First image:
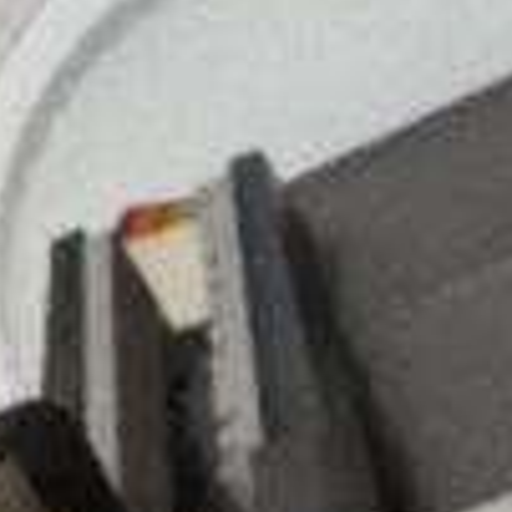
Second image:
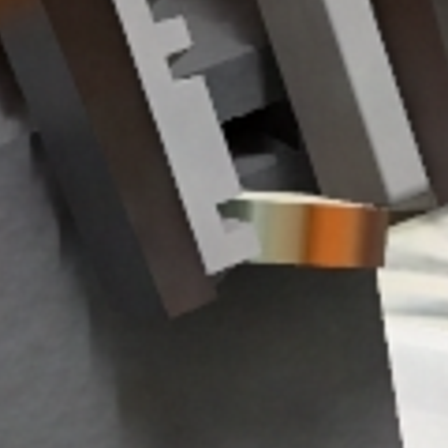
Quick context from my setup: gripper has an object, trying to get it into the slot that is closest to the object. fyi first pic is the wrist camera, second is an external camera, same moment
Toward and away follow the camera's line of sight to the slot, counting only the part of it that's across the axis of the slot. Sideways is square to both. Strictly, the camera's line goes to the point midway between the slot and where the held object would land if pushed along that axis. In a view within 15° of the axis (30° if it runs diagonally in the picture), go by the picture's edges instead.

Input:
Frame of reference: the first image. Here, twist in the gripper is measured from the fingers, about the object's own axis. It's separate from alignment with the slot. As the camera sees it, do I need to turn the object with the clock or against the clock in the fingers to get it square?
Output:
against
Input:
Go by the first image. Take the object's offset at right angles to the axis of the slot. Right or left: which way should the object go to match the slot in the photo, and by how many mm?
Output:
Left, 3.0 mm
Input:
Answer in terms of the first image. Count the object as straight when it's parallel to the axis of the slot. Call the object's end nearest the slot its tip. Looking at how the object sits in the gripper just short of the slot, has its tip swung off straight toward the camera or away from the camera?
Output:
Its tip has swung 17° away from the camera.
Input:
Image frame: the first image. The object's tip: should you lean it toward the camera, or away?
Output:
toward
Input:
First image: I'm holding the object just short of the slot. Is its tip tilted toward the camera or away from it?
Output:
Away from the camera.
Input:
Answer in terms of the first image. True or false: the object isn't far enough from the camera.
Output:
False
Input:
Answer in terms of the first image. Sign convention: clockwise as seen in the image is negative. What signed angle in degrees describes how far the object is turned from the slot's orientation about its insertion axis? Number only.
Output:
-23
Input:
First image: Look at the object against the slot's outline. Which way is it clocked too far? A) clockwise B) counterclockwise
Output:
A
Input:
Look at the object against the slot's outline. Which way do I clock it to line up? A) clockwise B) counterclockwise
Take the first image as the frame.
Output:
B
